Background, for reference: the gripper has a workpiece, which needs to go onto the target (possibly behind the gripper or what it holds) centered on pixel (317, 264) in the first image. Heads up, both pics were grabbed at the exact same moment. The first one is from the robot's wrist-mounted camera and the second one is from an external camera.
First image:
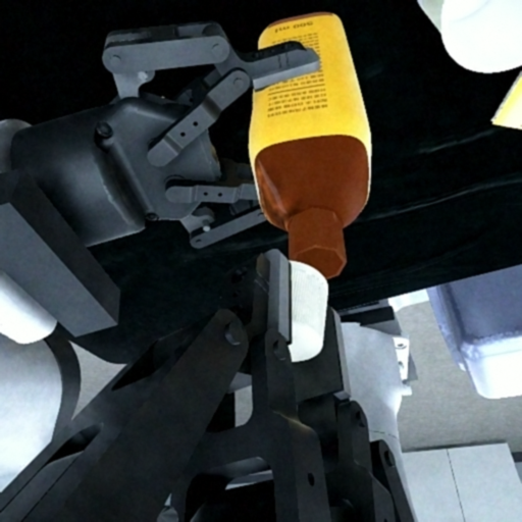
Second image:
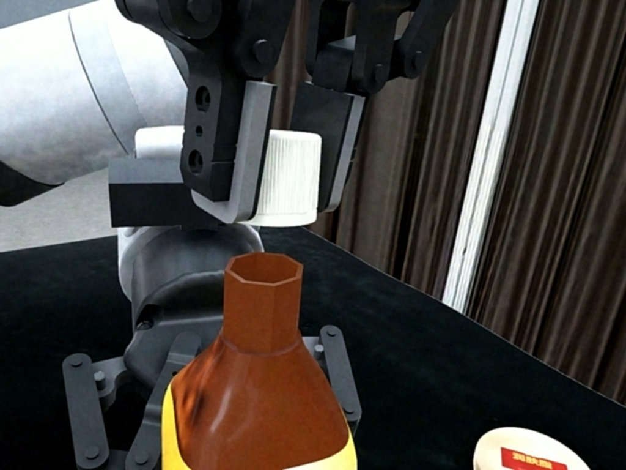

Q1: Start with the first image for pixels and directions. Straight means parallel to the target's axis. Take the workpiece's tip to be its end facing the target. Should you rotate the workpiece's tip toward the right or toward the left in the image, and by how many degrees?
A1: Toward the left, 8°

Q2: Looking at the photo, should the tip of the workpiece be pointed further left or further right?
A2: It should be pointed further left.

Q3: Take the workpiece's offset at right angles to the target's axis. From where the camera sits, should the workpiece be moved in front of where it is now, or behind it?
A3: behind

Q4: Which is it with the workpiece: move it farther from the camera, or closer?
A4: Move it farther from the camera, 2.2 mm.

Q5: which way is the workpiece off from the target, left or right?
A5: left

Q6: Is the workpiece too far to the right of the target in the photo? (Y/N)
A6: N
